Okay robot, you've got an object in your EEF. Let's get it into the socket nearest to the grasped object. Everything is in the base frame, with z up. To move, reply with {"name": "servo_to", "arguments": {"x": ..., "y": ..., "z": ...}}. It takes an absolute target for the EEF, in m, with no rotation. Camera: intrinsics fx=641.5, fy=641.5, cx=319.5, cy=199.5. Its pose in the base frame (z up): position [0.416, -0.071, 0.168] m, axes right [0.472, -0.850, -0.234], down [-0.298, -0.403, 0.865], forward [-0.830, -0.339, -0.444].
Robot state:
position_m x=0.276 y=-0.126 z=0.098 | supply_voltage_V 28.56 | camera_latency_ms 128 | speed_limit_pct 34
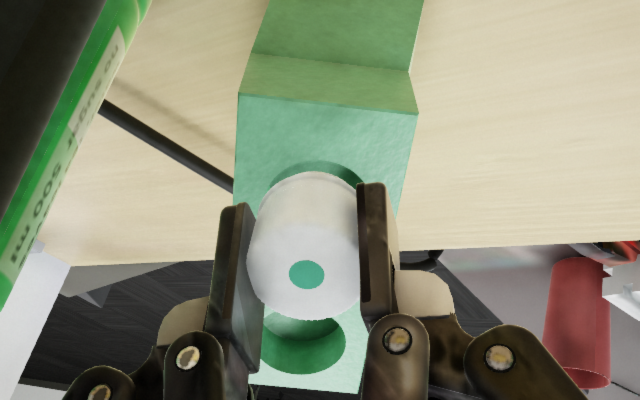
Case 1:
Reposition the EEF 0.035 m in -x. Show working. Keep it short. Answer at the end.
Now at x=0.276 y=-0.126 z=0.098
Move by x=-0.035 y=0.000 z=0.000
x: 0.276 - 0.035 = 0.241
y: -0.126 + 0.000 = -0.126
z: 0.098 + 0.000 = 0.098
Answer: {"name": "servo_to", "arguments": {"x": 0.241, "y": -0.126, "z": 0.098}}

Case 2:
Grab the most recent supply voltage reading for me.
28.56 V

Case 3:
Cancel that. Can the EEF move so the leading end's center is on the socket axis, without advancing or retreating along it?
{"name": "servo_to", "arguments": {"x": 0.268, "y": -0.132, "z": 0.104}}
